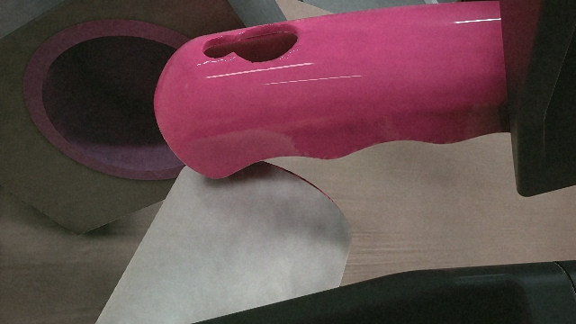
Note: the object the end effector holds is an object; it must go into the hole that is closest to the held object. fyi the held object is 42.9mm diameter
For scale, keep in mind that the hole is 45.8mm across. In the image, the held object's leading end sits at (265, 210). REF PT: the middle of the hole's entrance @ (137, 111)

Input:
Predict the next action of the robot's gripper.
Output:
Swing the object's back end 20.5° right and 10.8° closer to the camera, pivoting on its leading end. Shift the object 33 mm left and 2 mm closer to the camera. Then guide it straight in.
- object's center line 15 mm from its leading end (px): (241, 266)
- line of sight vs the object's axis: 62.0°
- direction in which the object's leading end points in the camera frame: [0.32, -0.77, 0.56]
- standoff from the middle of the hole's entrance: 28 mm
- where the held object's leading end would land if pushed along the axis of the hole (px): (261, 127)
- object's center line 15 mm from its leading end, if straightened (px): (267, 266)
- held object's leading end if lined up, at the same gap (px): (119, 197)
